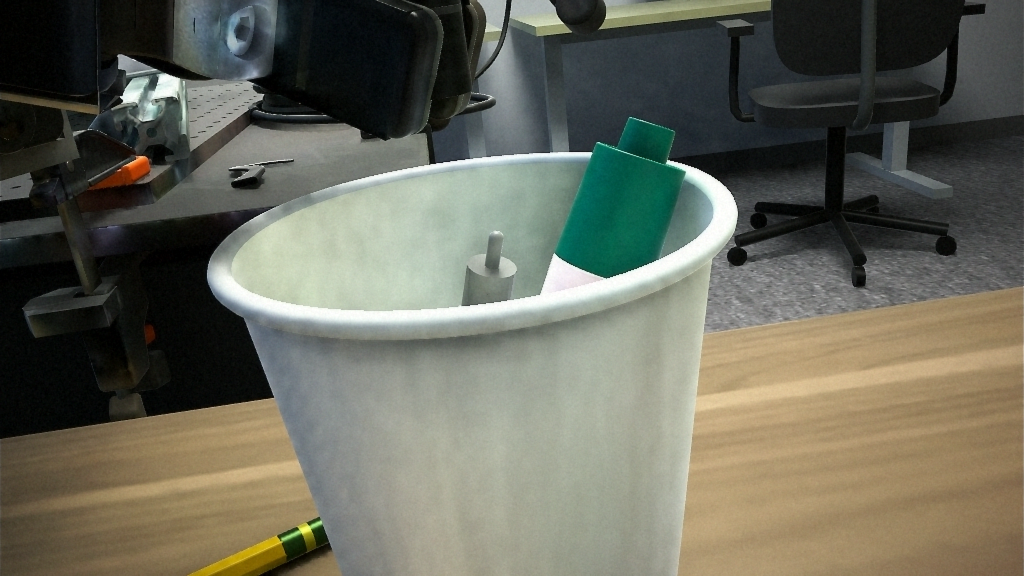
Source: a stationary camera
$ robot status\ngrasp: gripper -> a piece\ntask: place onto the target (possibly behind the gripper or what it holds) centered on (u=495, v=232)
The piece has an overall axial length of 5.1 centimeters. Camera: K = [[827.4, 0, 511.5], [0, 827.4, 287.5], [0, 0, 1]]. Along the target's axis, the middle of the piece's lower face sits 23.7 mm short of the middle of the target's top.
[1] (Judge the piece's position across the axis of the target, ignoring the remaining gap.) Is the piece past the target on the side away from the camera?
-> Yes
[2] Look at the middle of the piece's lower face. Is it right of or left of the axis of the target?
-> Left
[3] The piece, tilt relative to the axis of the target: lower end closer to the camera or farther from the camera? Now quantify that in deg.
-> 1 degree farther
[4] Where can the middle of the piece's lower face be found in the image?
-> (437, 94)
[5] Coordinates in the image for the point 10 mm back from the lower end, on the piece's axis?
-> (428, 33)
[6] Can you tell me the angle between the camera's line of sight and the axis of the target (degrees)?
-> 73
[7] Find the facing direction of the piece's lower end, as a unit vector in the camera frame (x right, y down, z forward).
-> [0.11, 0.92, 0.37]
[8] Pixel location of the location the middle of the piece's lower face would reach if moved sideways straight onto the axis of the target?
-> (480, 94)
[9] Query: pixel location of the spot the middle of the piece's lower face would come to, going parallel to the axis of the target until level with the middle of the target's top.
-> (454, 226)
